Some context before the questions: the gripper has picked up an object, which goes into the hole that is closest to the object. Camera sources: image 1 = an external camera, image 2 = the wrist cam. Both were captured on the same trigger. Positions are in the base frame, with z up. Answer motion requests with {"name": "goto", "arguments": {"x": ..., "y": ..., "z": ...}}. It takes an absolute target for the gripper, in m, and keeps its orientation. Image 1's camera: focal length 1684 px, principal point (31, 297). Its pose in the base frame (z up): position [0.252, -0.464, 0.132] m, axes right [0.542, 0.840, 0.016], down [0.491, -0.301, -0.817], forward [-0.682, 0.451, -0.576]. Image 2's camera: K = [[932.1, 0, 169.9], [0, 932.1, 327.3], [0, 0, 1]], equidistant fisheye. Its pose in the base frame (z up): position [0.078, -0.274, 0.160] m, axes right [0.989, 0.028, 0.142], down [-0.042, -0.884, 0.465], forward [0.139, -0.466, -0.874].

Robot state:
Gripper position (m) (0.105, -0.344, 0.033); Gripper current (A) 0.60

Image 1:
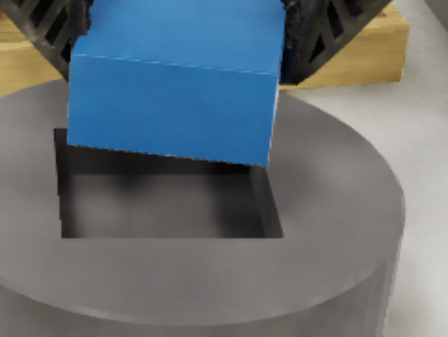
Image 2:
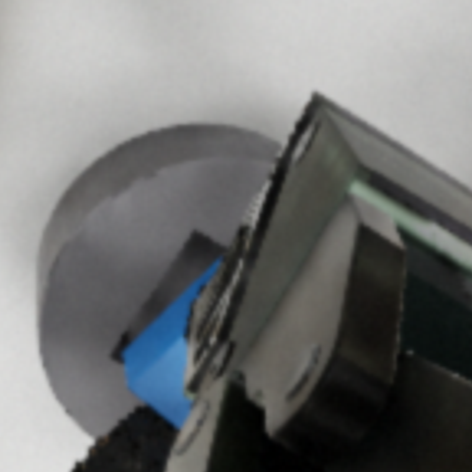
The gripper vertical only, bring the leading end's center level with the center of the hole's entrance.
{"name": "goto", "arguments": {"x": 0.105, "y": -0.344, "z": 0.024}}
